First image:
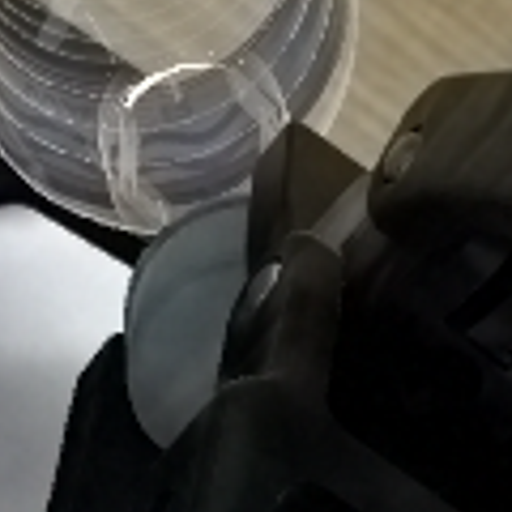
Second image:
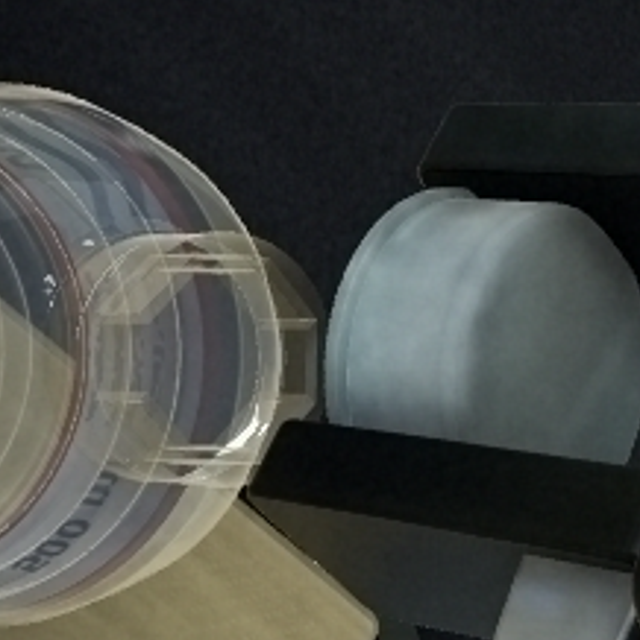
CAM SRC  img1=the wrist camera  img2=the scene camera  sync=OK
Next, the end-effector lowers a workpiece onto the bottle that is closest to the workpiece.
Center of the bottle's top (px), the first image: [205, 168]
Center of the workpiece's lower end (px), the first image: [256, 315]
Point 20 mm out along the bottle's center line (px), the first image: [231, 250]
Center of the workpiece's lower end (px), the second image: [441, 361]
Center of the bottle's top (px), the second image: [230, 359]
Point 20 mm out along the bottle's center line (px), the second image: [352, 362]
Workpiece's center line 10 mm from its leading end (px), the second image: [537, 369]
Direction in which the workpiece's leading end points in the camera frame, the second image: [-0.73, -0.06, 0.68]
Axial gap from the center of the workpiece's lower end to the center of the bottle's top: 33.2 mm
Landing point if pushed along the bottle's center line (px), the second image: [226, 356]
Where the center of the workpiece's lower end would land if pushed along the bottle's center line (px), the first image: [209, 170]

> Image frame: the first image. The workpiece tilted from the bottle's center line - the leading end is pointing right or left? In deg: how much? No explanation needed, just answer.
Right, 10 degrees

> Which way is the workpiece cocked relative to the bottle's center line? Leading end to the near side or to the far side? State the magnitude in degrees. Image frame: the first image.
Far side, 7 degrees

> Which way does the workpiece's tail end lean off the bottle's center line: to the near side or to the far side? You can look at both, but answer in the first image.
Near side

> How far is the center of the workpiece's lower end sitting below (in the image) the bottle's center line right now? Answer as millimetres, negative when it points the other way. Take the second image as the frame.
-0.3

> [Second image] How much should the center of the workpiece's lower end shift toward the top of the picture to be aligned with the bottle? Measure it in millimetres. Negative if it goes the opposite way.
-0.3

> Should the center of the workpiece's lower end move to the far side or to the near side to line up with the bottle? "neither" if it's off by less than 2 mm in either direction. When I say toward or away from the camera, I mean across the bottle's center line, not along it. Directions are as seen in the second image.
neither
